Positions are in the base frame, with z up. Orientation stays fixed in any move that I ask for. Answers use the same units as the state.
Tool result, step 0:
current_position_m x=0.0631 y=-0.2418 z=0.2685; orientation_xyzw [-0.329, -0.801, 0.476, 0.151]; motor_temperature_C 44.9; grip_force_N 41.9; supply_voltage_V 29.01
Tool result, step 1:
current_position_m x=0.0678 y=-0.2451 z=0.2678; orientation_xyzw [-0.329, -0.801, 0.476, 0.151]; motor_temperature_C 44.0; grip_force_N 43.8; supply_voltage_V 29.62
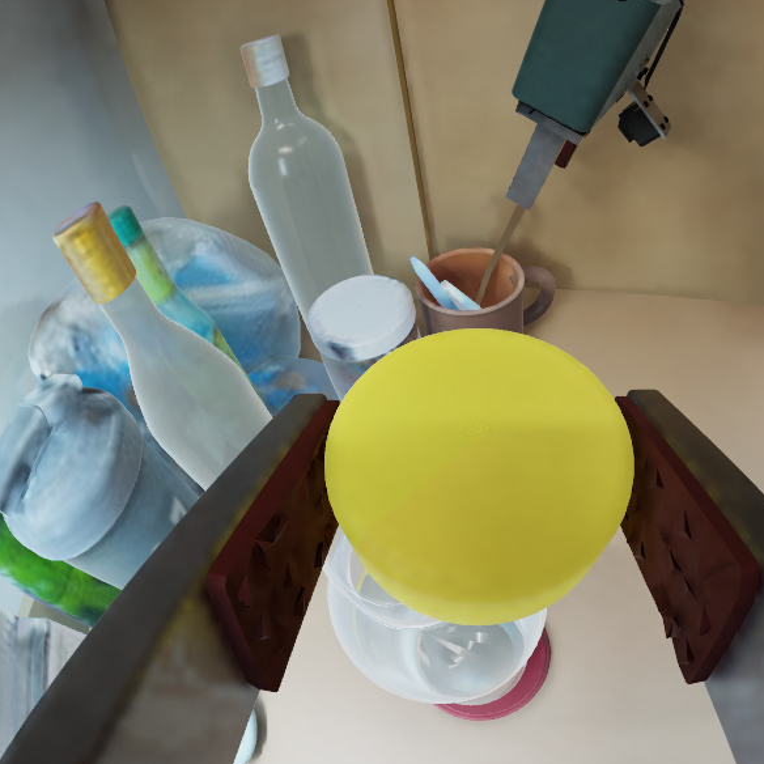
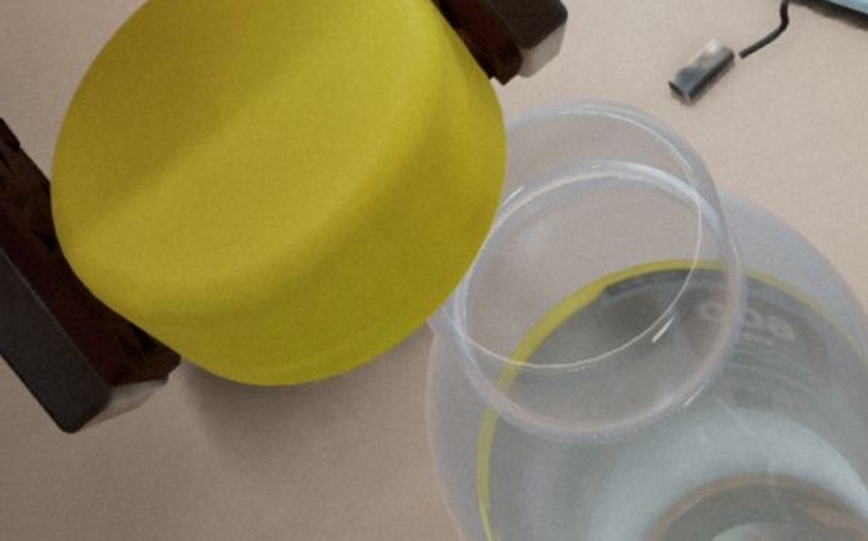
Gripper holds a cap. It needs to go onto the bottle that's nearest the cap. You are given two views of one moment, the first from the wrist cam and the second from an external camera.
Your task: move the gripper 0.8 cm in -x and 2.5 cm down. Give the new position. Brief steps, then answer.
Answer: Now at x=0.0678 y=-0.2451 z=0.2678
Move by x=-0.0080 y=0.0000 z=-0.0250
x: 0.0678 - 0.0080 = 0.0598
y: -0.2451 + 0.0000 = -0.2451
z: 0.2678 - 0.0250 = 0.2428
=> x=0.0598 y=-0.2451 z=0.2428
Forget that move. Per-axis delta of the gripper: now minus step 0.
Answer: x=0.0047 y=-0.0033 z=-0.0007
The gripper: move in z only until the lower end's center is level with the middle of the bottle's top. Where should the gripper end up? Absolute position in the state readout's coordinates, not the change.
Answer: x=0.0678 y=-0.2451 z=0.2409
